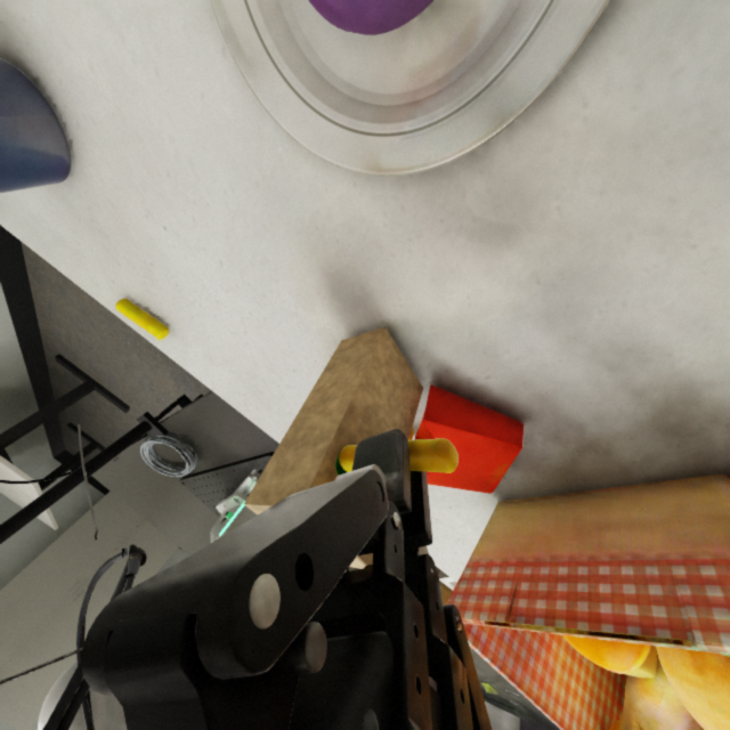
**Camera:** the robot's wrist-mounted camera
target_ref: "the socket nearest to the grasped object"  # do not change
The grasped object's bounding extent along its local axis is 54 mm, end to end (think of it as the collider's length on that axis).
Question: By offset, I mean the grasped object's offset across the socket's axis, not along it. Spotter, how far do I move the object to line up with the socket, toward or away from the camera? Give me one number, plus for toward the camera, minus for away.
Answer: -1.6 mm
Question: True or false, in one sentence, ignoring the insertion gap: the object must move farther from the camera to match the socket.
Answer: True, it must move farther from the camera.
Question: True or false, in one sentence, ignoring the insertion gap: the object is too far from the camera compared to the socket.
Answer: False, it is not too far from the camera.
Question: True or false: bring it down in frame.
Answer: True
